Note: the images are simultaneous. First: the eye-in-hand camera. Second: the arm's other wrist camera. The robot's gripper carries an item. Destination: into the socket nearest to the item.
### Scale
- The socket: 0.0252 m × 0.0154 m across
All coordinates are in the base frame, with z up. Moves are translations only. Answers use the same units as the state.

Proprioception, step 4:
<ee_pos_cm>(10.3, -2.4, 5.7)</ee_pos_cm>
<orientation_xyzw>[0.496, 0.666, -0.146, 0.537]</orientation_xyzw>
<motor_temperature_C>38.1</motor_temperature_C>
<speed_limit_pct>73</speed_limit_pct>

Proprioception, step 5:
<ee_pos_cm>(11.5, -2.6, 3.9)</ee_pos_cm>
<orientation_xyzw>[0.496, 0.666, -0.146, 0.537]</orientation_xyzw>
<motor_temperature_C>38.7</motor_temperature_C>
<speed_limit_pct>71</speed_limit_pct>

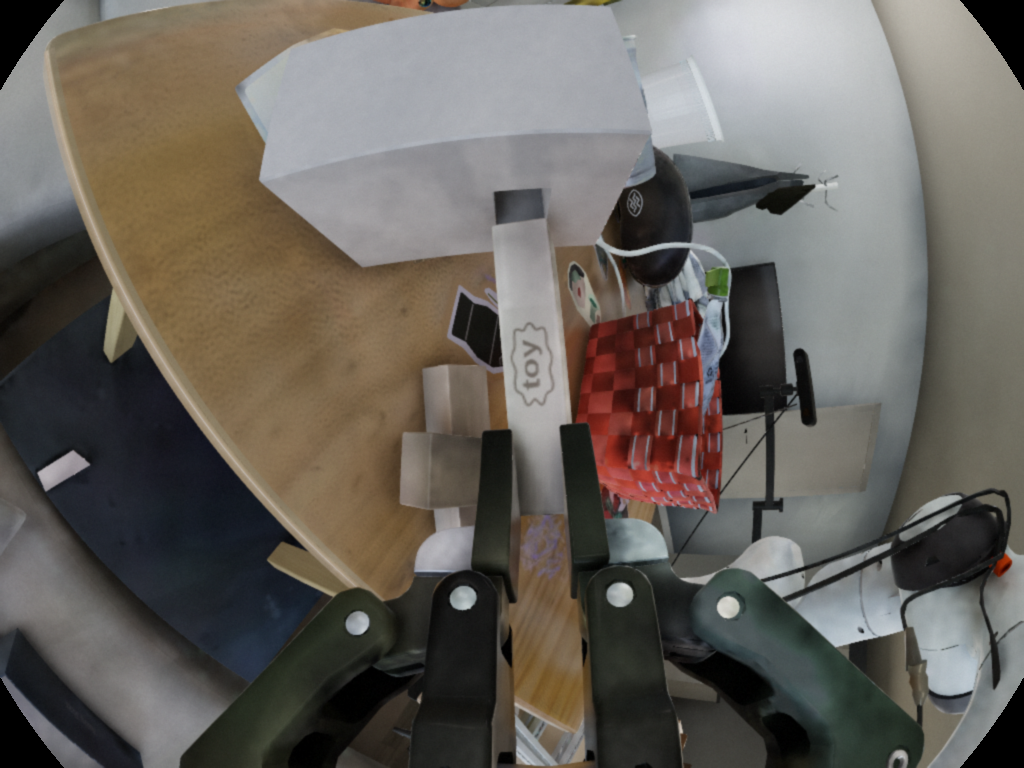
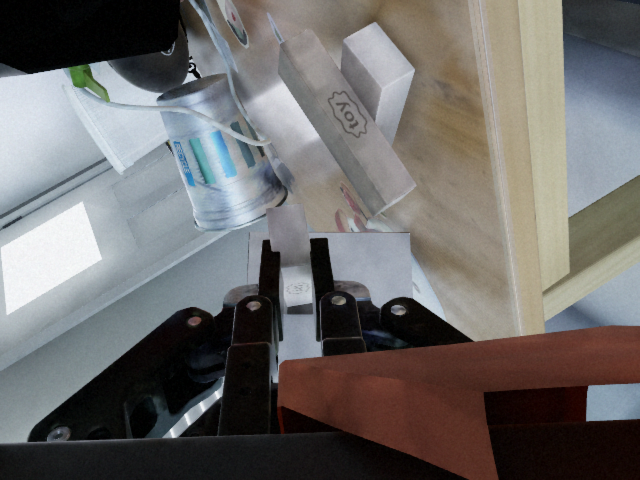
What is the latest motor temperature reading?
38.7 C

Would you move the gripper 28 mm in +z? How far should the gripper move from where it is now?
(0.0, 0.0, 2.8)
